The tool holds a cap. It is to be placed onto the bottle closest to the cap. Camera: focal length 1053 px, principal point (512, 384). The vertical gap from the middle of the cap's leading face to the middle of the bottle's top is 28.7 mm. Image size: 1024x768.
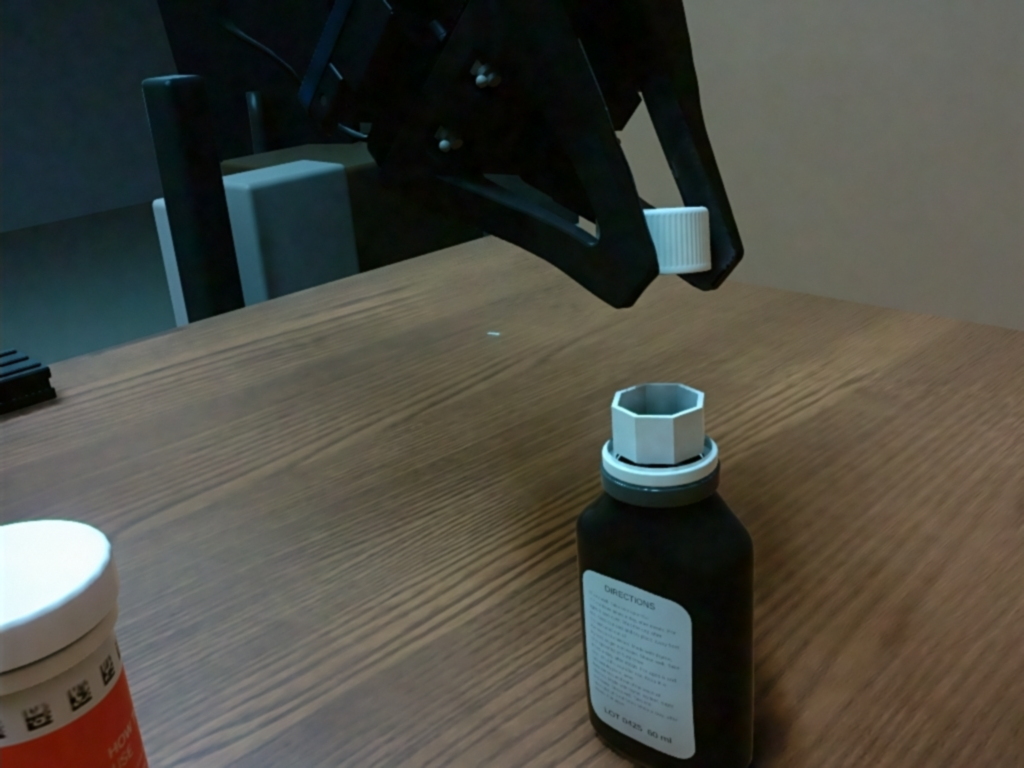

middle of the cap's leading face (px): (653, 271)
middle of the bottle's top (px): (658, 399)
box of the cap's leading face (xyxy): [596, 267, 711, 276]
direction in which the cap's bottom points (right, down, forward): [0.05, 0.98, 0.17]
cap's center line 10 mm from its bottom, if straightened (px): (652, 233)
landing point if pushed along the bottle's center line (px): (656, 374)

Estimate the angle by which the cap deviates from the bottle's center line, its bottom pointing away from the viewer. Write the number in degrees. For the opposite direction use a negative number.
-11.8

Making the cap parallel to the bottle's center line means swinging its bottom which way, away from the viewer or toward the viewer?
away

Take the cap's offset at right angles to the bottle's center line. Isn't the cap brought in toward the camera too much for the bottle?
No

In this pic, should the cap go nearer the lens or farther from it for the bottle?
Nearer
